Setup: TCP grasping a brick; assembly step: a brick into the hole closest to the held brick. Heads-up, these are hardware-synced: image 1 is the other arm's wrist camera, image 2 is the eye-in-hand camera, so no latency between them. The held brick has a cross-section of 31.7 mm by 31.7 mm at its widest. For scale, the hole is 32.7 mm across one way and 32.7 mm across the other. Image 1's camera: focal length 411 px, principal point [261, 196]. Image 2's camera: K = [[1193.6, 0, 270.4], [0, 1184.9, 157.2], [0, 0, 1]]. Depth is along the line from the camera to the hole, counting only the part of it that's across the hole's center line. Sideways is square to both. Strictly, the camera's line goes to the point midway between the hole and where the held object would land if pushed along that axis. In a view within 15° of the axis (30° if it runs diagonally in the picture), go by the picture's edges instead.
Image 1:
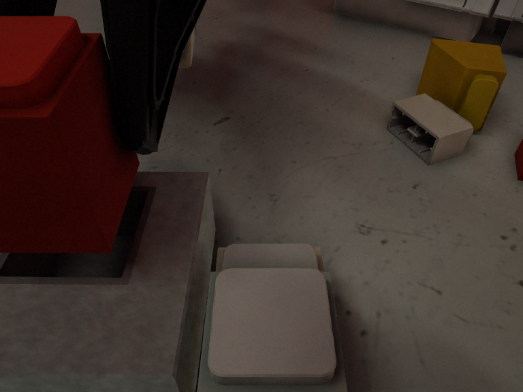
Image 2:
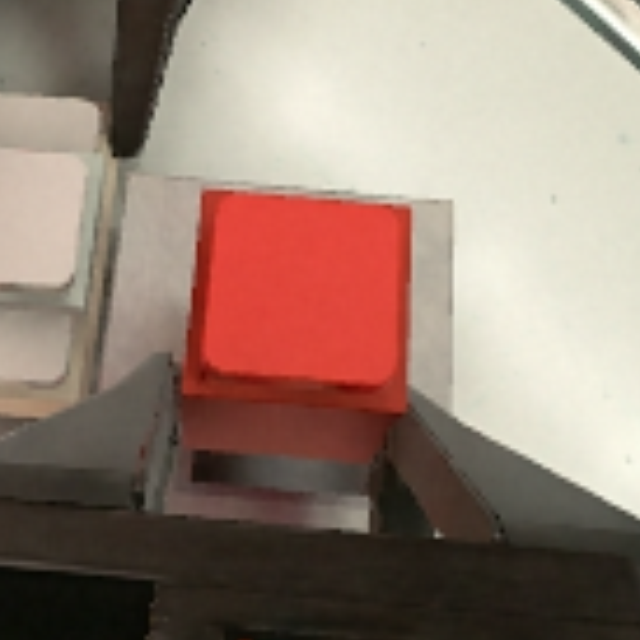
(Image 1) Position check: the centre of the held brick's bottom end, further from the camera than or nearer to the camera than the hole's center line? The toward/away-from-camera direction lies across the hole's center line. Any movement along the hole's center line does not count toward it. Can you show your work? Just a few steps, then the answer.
Leading end at [66, 203], hole at [79, 229]
Gap along the axis ≈ 13.4 mm
Pushed straight in, it lands at [81, 237]
Its miss has a component of 8.1 px nearer to the camera
Scale that way ≈ 2.44 px/mm
Offset = 8.1 / 2.44 = 3.3 mm
Final answer: Nearer
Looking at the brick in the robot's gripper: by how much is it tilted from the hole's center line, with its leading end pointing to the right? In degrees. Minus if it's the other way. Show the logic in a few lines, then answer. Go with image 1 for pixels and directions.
Leading end at [66, 203]
30 mm back along its center line: [15, 105]
If it were straight, that would be at [18, 102]
The difference has a component of 3.9 px to the left
At about 5.33 px/mm, that's 3.9 / 5.33 = 0.7 mm
Its tail end leans asin(0.7 / 30) = 1° that way, so its leading end points to the right
Final answer: 1
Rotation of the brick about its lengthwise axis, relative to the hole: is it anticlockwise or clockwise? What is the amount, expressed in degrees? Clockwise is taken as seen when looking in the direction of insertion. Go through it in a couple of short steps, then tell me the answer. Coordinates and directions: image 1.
Across its leading end, its midline runs from [5, 203] to [126, 203]
Matched to the hole, that would run from [5, 203] to [126, 204]
So it's rolled about 0°
Final answer: 0 deg
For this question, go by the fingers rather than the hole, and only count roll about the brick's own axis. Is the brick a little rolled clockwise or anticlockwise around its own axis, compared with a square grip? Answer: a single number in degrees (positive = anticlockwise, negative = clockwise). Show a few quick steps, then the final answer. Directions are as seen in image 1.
Across its leading end, its midline runs from [5, 203] to [126, 203]
Square in the fingers, that would run from [5, 203] to [126, 204]
So it's rolled about 0°
Final answer: 0
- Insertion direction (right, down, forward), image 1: [0.00, 0.72, 0.69]
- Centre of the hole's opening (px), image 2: [285, 397]
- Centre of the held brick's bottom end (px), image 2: [282, 364]
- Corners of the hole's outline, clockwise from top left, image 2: [205, 304], [378, 319], [370, 496], [187, 481]
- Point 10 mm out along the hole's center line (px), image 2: [289, 386]
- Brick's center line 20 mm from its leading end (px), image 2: [291, 332]
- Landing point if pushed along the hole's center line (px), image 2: [278, 381]
